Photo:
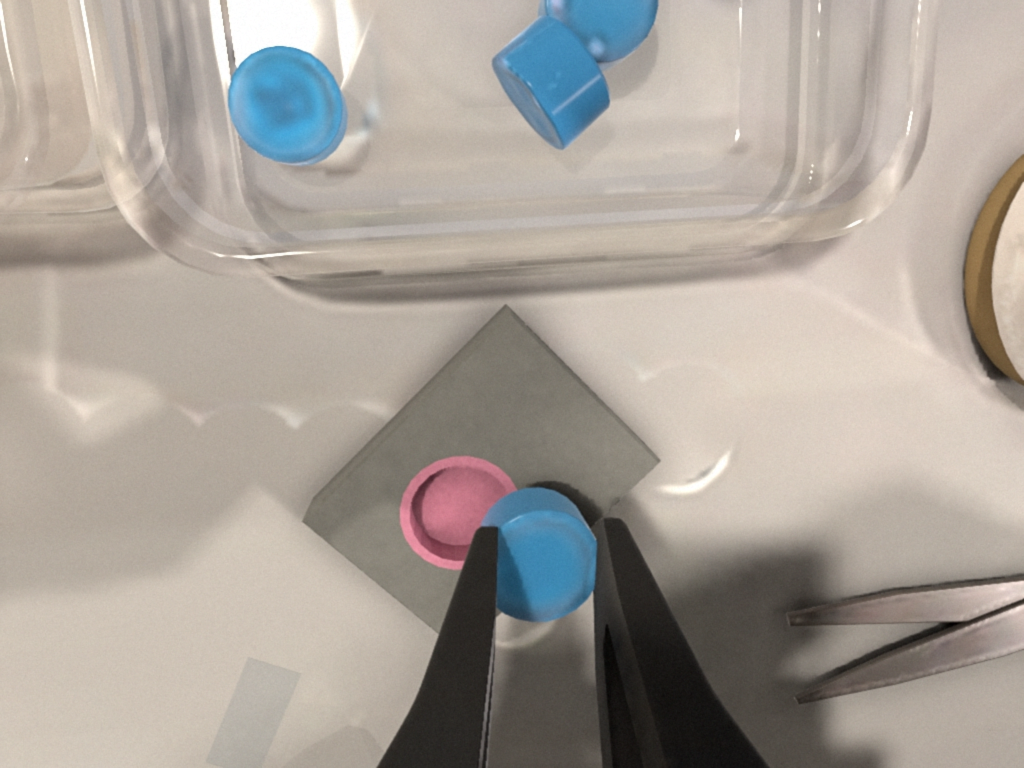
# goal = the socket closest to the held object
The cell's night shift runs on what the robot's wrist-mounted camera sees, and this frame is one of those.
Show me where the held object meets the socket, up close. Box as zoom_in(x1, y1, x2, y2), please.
zoom_in(300, 330, 710, 740)
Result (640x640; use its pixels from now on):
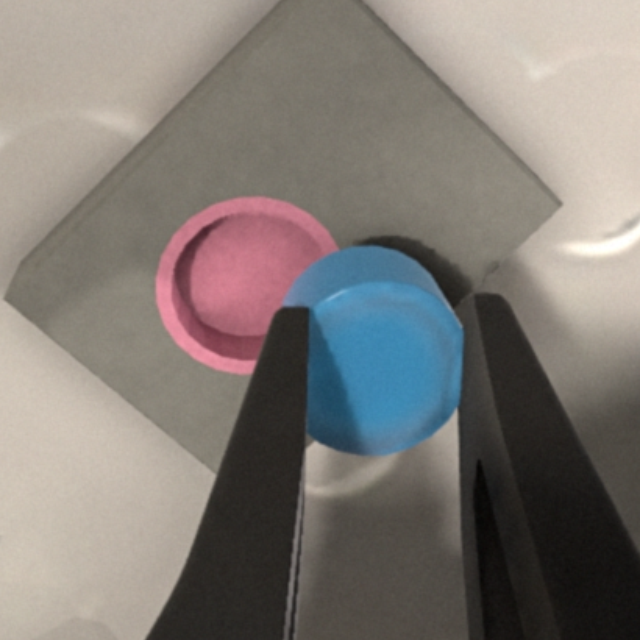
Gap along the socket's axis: 15 mm
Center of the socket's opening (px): [251, 287]
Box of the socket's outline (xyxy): [171, 211, 330, 360]
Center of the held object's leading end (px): [361, 323]

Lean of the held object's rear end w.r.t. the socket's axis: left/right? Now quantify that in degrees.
1° right
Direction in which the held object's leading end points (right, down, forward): [-0.11, -0.21, 0.97]
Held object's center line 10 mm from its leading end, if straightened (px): [373, 366]
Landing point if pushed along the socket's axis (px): [346, 271]

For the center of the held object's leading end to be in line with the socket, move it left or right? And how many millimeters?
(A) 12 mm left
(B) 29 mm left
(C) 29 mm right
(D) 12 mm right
A

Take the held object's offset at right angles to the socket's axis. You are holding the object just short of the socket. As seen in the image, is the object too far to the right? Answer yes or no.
Yes
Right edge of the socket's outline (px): [330, 272]
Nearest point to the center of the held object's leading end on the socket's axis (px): [255, 342]
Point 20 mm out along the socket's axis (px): [256, 362]
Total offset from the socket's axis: 12 mm
